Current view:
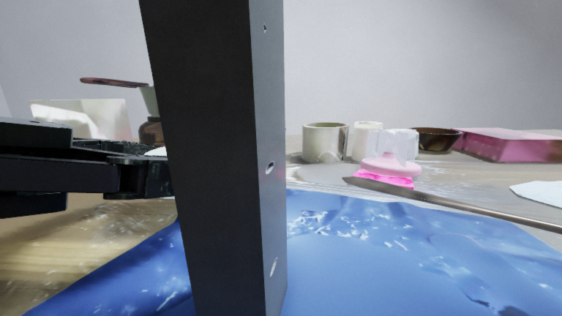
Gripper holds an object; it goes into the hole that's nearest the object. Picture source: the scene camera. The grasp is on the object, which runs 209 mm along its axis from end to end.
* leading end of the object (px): (342, 177)
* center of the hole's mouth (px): (270, 167)
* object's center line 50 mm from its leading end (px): (533, 222)
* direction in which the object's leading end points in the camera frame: [-0.75, -0.16, 0.64]
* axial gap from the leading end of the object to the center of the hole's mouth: 30 mm
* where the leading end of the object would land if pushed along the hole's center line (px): (270, 172)
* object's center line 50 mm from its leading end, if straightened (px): (496, 189)
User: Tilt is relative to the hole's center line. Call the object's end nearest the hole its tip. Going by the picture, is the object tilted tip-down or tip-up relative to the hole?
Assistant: tip-up
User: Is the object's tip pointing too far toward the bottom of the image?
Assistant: No
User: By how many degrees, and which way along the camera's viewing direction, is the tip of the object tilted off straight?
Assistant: 25.5° away from the camera
